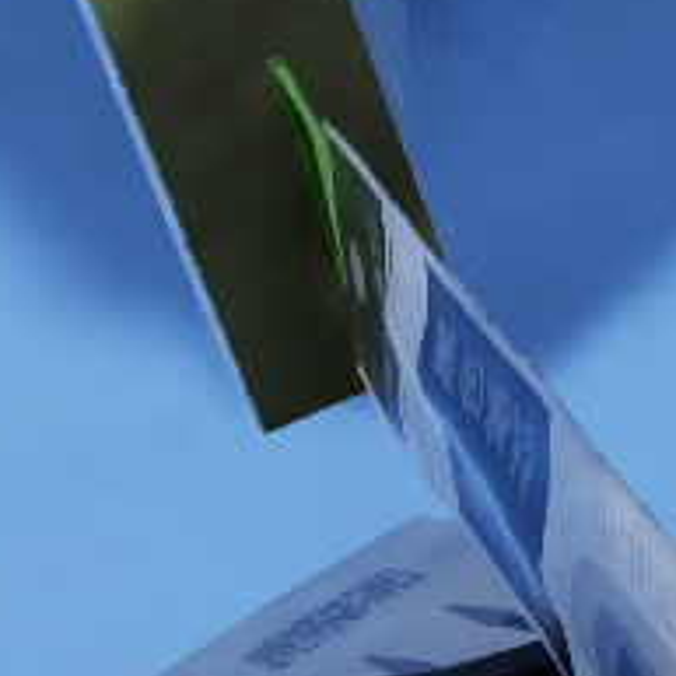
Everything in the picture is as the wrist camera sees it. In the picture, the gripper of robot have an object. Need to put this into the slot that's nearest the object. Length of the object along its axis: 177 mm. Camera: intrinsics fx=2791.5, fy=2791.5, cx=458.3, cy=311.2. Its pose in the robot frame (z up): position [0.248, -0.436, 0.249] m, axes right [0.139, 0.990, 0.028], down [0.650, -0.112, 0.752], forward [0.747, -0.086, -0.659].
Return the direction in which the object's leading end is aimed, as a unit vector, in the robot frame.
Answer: [0.46, -0.29, -0.84]
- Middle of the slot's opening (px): (335, 196)

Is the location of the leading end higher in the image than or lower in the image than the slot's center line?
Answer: Lower

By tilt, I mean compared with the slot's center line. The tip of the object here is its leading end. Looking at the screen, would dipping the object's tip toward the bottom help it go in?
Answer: No

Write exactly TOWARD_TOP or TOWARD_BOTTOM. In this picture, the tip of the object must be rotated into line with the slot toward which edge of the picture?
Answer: TOWARD_TOP

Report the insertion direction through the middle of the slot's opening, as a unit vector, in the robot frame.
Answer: [0.41, -0.30, -0.86]
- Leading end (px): (341, 247)
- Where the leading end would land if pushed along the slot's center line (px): (329, 230)
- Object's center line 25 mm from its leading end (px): (400, 327)

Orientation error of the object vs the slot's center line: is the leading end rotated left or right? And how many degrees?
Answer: 1° right
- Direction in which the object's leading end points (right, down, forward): [-0.24, -0.30, 0.92]
